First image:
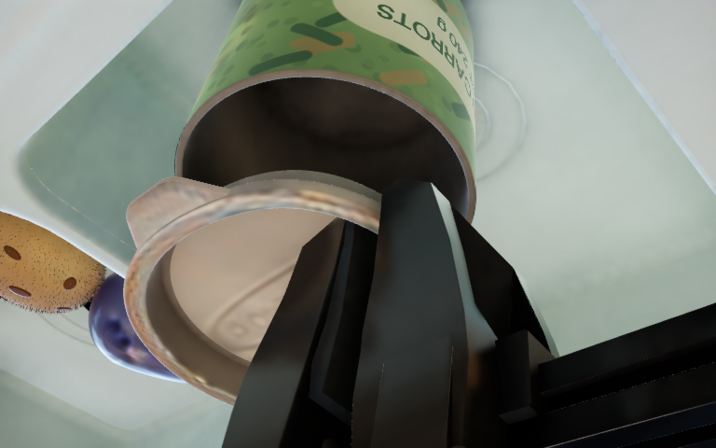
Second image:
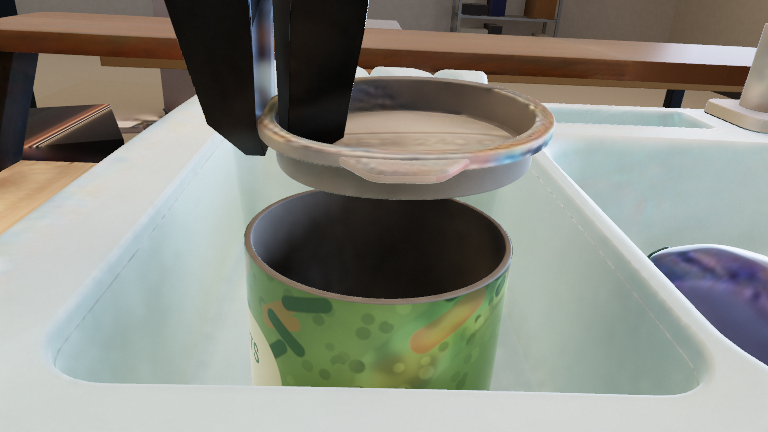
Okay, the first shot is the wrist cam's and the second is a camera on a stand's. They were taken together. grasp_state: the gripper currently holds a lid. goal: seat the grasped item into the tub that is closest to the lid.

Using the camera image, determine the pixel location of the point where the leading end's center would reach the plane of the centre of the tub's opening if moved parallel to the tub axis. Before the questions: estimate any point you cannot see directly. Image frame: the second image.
[398, 225]

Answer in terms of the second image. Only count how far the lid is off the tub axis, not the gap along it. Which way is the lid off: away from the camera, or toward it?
away

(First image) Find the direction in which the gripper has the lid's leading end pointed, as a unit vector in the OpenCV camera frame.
[0.11, -0.66, 0.74]

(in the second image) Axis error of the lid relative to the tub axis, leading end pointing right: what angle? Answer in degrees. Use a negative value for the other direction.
2.2

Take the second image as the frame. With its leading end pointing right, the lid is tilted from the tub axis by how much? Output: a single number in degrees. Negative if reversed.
2.2

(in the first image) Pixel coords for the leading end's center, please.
[303, 286]

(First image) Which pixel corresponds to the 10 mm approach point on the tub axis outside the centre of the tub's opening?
[316, 234]

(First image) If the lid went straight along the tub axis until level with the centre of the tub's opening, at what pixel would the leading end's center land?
[317, 217]

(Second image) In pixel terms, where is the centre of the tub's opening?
[379, 230]

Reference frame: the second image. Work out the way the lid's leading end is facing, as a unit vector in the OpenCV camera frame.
[-0.01, 0.89, 0.45]

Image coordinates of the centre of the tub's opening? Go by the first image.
[323, 199]

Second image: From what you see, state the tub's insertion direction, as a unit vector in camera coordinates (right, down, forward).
[-0.05, 0.91, 0.41]

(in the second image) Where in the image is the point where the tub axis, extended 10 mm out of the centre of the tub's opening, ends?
[381, 191]

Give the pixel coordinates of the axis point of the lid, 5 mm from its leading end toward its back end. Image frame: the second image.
[404, 129]

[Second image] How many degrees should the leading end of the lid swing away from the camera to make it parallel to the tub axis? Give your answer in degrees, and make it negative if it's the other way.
-2.9

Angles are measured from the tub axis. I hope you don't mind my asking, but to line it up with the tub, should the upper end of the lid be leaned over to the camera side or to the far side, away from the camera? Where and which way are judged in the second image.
Far side

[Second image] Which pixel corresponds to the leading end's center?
[403, 150]
